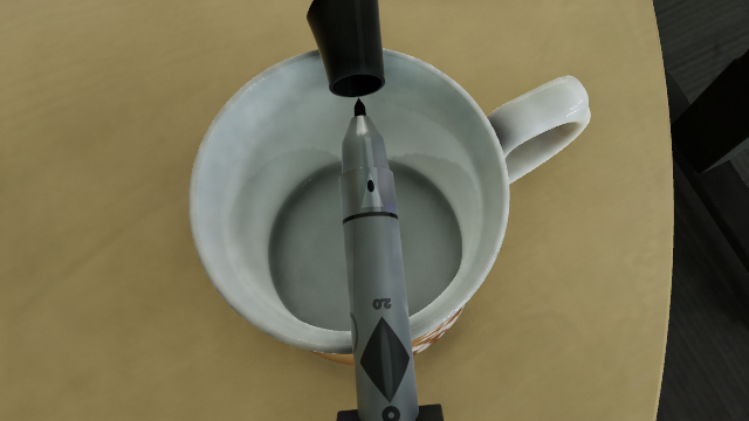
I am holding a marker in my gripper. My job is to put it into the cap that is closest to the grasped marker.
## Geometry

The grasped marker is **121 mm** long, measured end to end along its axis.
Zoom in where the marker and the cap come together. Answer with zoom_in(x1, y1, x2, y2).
zoom_in(260, 50, 420, 210)
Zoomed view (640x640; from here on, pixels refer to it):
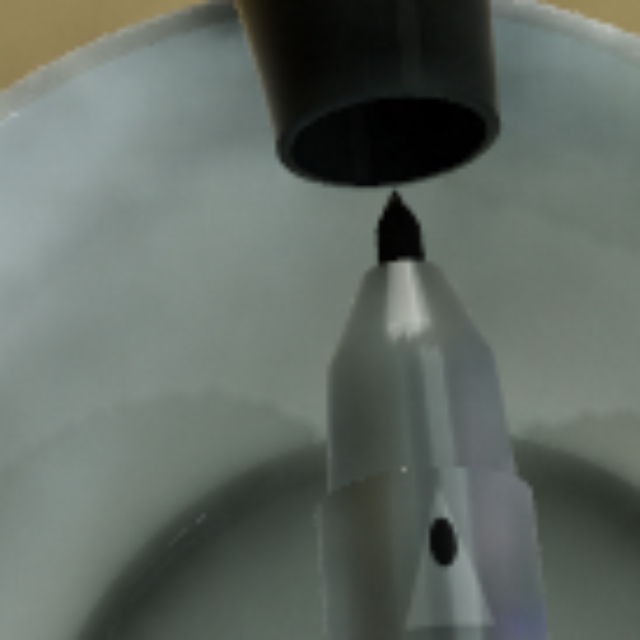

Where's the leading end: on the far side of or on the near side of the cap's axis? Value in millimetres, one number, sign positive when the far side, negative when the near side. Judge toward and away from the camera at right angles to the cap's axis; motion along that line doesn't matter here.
1.6

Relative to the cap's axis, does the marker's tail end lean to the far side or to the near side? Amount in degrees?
near side, 1°

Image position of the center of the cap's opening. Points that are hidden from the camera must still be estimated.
(389, 140)

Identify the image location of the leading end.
(394, 188)

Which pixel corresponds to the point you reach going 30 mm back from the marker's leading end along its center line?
(432, 586)

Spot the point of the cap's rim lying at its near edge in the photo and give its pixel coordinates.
(384, 96)

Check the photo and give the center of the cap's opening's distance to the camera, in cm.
19.3 cm

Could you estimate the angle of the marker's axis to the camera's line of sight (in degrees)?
64°

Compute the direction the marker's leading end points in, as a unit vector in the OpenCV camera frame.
[-0.09, -0.95, 0.28]

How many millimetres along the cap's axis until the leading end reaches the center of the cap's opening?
2.9 mm

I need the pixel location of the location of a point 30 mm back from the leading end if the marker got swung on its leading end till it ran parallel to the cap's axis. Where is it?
(439, 589)

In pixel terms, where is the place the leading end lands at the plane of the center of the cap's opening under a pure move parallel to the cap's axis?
(390, 150)
